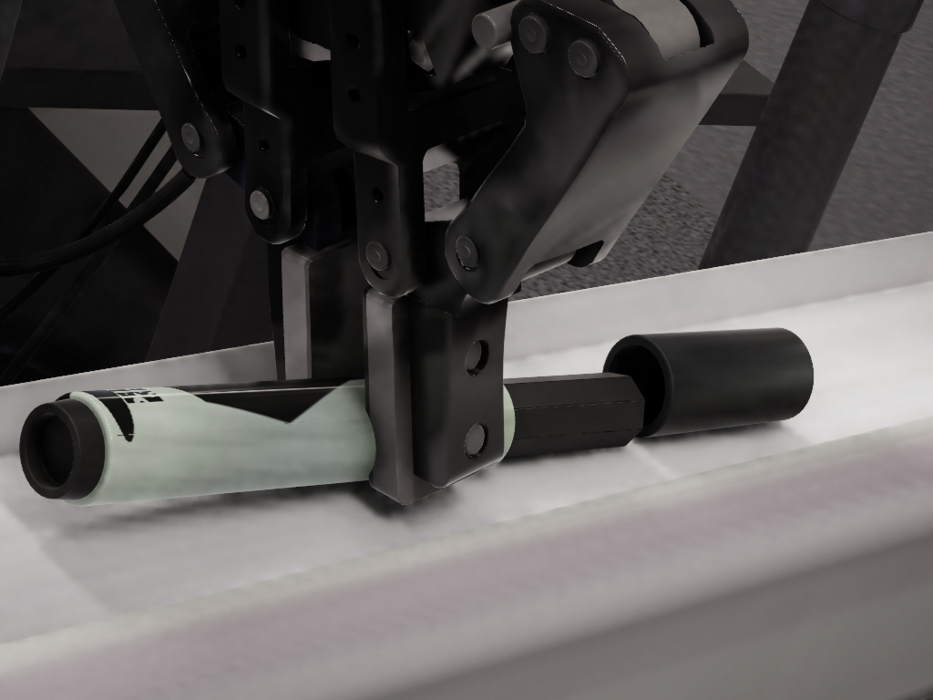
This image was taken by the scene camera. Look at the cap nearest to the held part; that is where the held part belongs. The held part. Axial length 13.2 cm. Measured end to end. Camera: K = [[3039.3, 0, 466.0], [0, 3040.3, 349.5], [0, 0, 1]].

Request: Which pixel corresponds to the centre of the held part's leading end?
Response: [616, 409]
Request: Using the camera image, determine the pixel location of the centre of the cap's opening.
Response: [635, 386]
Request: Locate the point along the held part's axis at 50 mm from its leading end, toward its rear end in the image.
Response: [426, 423]
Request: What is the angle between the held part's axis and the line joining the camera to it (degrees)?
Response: 40°
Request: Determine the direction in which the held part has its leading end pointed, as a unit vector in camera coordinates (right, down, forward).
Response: [0.68, -0.03, 0.73]
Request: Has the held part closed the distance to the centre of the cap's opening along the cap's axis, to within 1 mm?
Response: No
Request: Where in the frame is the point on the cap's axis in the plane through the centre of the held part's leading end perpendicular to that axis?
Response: [619, 387]
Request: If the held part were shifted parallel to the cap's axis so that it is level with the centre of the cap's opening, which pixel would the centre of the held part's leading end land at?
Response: [633, 407]
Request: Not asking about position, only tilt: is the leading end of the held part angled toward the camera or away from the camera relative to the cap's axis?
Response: Away
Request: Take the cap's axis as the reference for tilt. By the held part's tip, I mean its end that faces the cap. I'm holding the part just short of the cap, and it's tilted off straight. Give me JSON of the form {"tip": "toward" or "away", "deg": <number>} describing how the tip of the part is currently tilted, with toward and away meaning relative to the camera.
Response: {"tip": "away", "deg": 6}
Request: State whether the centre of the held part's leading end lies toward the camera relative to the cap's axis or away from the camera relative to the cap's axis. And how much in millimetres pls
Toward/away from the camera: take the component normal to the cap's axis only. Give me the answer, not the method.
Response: Away, 1 mm
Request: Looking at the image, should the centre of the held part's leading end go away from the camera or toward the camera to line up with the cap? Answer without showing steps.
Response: Toward
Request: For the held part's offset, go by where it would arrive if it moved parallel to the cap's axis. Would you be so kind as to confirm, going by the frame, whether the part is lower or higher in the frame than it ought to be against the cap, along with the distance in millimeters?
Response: Lower, 4 mm
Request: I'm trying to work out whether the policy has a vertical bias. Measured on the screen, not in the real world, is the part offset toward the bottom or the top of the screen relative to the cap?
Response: Bottom
